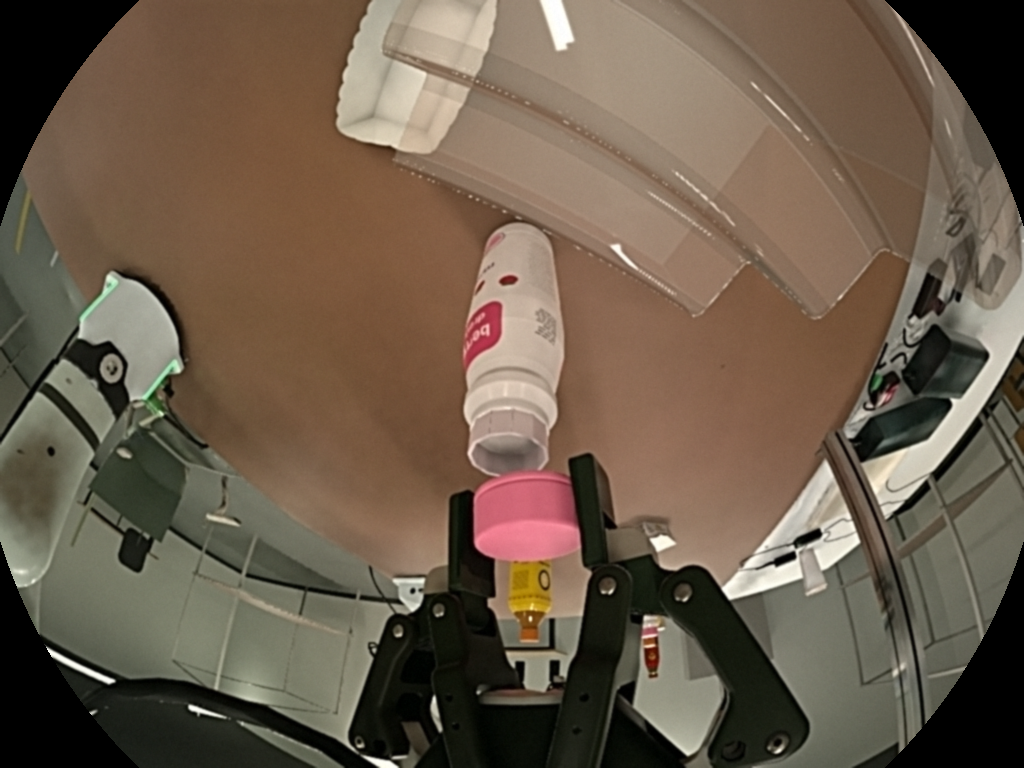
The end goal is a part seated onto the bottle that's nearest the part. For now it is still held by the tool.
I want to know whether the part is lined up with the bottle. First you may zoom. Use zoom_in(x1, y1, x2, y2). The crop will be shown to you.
zoom_in(410, 400, 650, 640)
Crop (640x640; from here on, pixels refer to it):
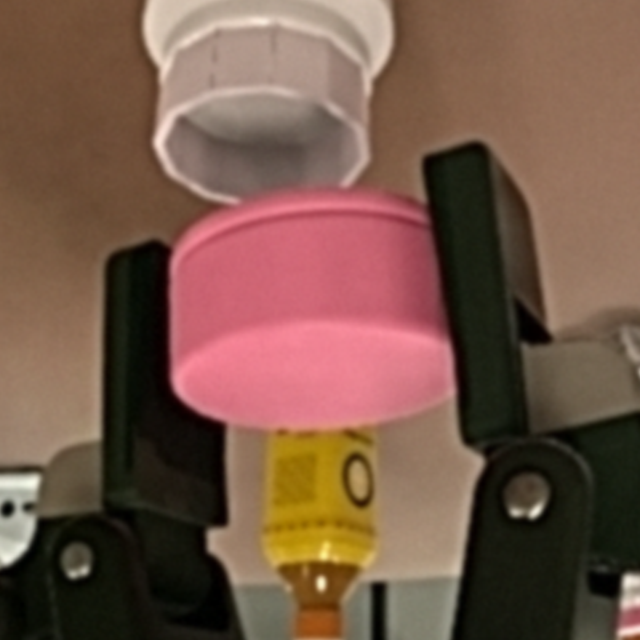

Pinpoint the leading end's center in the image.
(316, 258)

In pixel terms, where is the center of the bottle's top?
(261, 151)

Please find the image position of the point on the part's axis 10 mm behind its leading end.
(321, 324)

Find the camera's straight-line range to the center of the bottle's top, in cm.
15.5 cm

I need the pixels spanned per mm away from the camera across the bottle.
3.6

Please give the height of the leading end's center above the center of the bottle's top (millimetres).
22.9

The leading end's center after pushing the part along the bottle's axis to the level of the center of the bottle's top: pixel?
(318, 123)

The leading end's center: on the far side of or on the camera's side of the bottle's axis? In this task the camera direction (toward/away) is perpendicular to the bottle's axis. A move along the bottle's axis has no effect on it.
camera's side

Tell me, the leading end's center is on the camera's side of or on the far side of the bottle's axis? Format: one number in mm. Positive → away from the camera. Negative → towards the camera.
-7.9

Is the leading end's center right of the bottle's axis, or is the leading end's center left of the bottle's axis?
right

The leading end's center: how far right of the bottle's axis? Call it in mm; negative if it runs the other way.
8.5
